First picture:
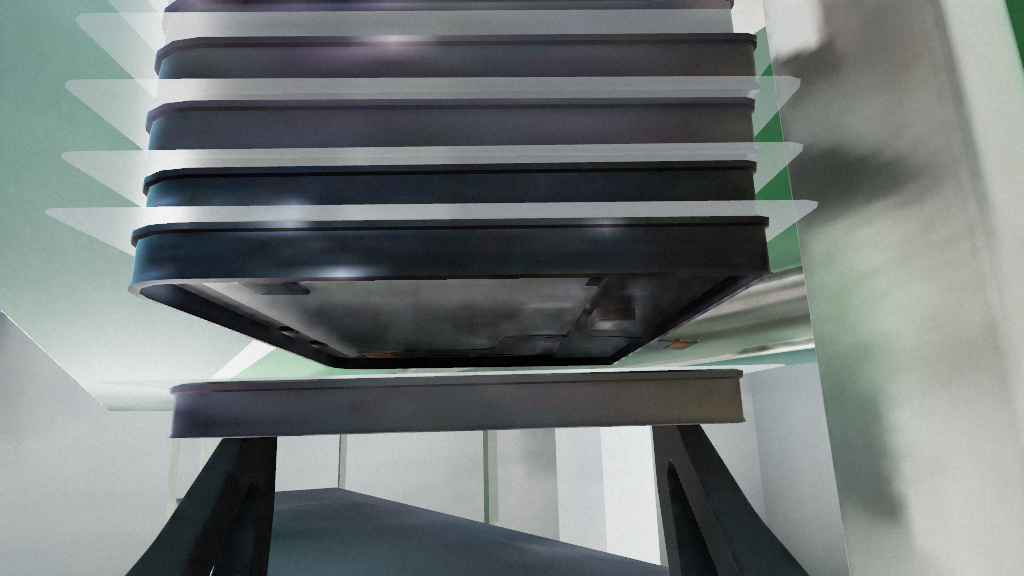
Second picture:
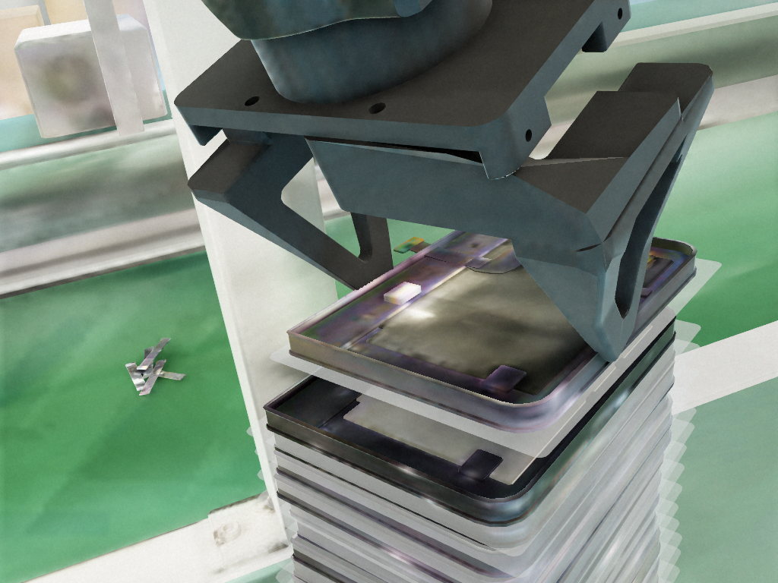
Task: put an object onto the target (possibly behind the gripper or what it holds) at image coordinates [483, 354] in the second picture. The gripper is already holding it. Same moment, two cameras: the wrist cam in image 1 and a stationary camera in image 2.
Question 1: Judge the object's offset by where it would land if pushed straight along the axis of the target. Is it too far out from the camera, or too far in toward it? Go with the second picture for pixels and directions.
Too far out from the camera, 12.1 mm.

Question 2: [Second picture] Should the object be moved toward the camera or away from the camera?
toward the camera

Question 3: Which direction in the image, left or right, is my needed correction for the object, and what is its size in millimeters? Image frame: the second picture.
Left, 8.4 mm

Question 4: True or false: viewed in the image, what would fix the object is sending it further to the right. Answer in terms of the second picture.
False

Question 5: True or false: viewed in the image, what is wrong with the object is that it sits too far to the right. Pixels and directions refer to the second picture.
True
